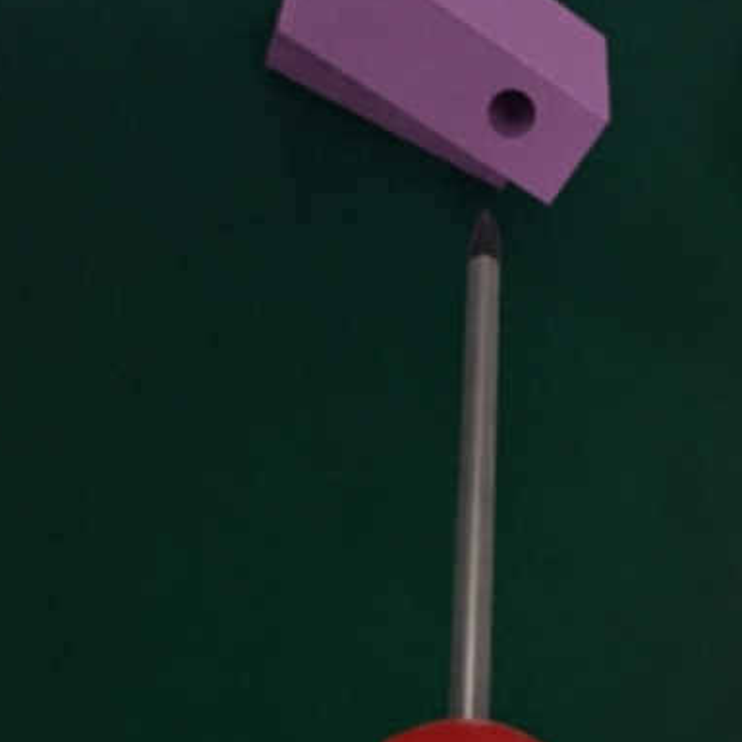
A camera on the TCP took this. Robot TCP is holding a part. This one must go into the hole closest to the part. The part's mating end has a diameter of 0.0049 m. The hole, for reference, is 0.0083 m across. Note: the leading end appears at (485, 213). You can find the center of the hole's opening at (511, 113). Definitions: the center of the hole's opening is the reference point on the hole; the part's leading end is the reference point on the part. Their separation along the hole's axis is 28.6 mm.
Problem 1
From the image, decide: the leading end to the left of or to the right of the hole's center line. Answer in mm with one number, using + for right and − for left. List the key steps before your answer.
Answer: Leading end at (485, 213), hole at (511, 113)
Gap along the axis ≈ 28.6 mm
Pushed straight in, it lands at (489, 113)
Its miss has a component of 22.0 px left
Scale that way ≈ 5.84 px/mm
Offset = 22.0 / 5.84 = 3.8 mm
Answer: -3.8
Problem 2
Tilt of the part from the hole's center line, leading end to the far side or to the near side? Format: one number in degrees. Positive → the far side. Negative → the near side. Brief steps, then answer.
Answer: Leading end at (485, 213)
50 mm back along its center line: (475, 434)
If it were straight, that would be at (476, 430)
The difference has a component of 3.8 px to the far side
At about 5.76 px/mm, that's 3.8 / 5.76 = 0.7 mm
Its tail end leans asin(0.7 / 50) = 1° that way, so its leading end points to the near side
Answer: -1
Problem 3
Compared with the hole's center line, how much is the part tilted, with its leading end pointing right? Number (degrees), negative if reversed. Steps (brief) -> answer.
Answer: Leading end at (485, 213)
50 mm back along its center line: (475, 434)
If it were straight, that would be at (476, 430)
The difference has a component of 0.7 px left
At about 7.26 px/mm, that's 0.7 / 7.26 = 0.1 mm
Its tail end leans asin(0.1 / 50) = 0° that way
Answer: 0
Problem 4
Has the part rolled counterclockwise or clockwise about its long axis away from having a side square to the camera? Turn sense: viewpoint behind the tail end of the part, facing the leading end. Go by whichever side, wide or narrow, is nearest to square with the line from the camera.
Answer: clockwise
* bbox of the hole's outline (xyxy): [487, 88, 535, 138]
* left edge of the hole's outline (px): (487, 112)
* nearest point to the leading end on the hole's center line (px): (509, 213)
